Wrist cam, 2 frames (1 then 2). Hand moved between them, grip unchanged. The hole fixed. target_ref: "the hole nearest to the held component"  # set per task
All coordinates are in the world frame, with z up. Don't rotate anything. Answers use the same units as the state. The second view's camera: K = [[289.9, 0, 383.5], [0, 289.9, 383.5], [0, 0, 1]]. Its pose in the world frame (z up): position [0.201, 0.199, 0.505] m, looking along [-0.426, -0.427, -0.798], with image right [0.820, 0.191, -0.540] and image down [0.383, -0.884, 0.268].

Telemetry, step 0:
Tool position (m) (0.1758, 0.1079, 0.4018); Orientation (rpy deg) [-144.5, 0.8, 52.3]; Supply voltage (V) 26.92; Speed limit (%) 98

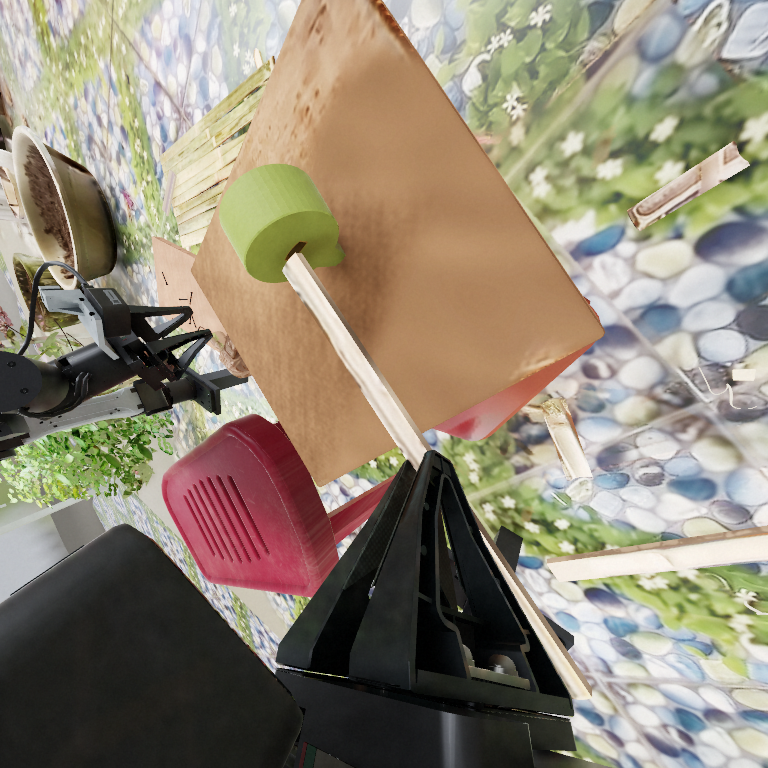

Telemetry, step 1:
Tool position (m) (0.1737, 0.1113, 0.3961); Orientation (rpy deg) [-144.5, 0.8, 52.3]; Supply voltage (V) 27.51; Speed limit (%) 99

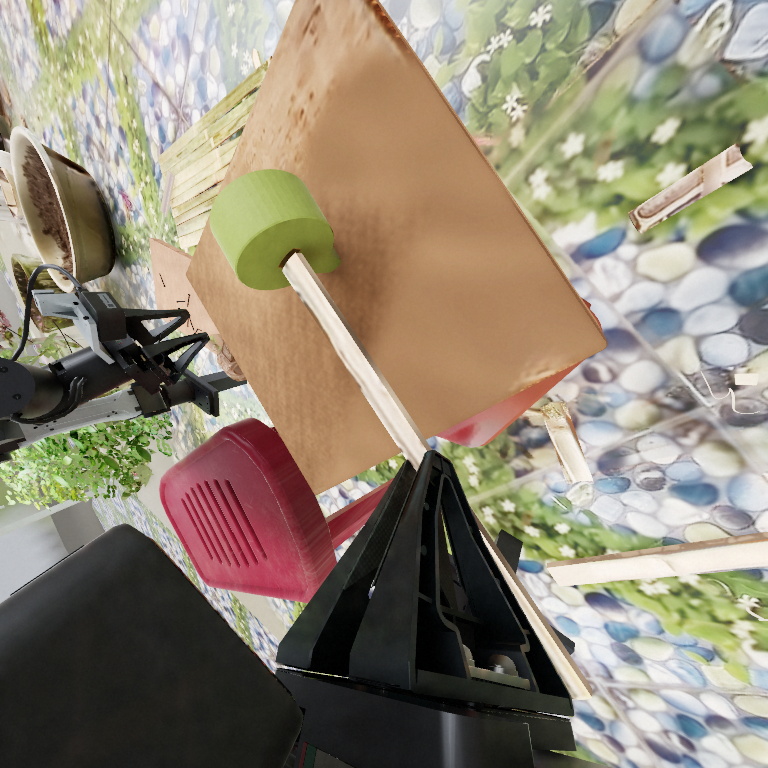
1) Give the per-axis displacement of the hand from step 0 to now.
(-0.0021, 0.0034, -0.0057)
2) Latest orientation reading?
[-144.5, 0.8, 52.3]
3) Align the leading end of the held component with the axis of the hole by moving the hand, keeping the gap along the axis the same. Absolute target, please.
(0.1737, 0.1113, 0.3961)
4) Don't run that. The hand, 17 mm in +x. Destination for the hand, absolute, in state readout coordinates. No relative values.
(0.1907, 0.1113, 0.3961)
